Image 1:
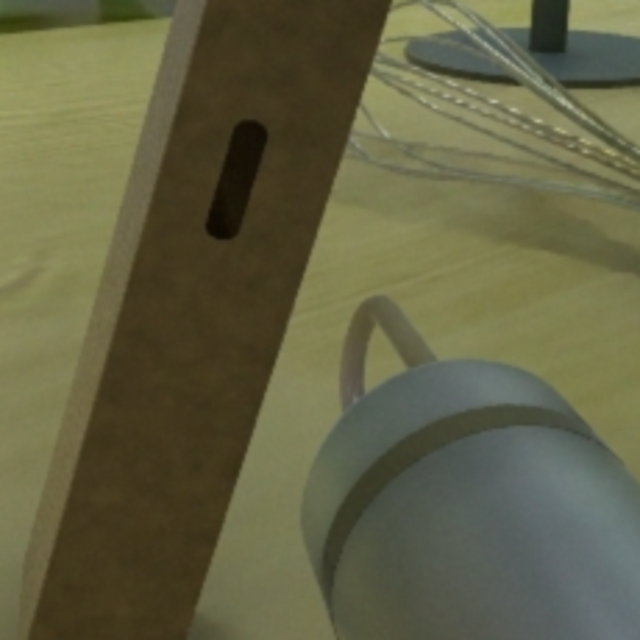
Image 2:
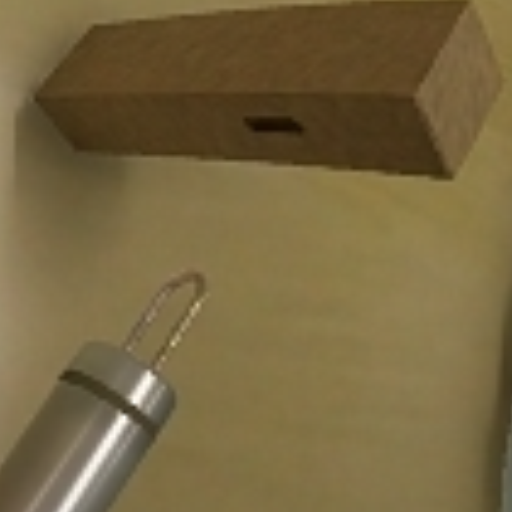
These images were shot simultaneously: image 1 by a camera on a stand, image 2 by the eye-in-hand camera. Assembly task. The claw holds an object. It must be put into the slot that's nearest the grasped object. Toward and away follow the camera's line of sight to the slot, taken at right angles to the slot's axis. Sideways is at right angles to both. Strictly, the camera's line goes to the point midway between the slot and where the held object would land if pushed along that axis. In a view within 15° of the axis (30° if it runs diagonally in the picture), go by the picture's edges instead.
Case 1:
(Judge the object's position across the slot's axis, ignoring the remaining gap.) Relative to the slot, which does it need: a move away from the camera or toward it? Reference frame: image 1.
toward

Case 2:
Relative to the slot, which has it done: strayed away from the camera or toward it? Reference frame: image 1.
away

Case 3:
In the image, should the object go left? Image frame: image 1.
Yes

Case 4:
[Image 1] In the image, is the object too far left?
No

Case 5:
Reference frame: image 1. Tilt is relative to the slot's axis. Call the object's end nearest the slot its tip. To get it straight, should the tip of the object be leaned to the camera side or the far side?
Lean it 3° to the far side.

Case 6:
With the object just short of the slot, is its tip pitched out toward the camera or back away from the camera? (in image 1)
Out toward the camera

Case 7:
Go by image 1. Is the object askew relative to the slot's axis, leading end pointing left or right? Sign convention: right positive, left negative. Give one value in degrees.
-1

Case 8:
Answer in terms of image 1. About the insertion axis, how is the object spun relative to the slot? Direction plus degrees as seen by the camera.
CCW 6°

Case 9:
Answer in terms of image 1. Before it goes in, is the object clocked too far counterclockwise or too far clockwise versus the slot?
counterclockwise

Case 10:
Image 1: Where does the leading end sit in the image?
(352,337)

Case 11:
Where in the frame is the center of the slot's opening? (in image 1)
(236,181)

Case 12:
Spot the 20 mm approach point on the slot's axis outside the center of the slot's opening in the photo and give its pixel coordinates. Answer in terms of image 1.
(265,247)

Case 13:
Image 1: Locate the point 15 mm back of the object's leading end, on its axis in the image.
(411,434)

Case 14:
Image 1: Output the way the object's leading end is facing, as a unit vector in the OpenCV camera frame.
[-0.23, -0.33, 0.92]

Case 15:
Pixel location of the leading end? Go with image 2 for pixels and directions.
(196,271)

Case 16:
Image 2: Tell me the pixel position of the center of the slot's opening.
(273,125)

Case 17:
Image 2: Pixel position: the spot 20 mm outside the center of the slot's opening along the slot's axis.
(218,205)

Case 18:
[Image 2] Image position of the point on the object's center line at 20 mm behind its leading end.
(135,365)

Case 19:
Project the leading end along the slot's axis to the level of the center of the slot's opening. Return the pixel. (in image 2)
(278,151)

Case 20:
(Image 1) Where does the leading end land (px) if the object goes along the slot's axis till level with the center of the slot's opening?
(289,219)

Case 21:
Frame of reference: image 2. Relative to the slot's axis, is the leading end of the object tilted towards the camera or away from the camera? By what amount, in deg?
3 deg towards

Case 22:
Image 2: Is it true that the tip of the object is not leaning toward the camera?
No
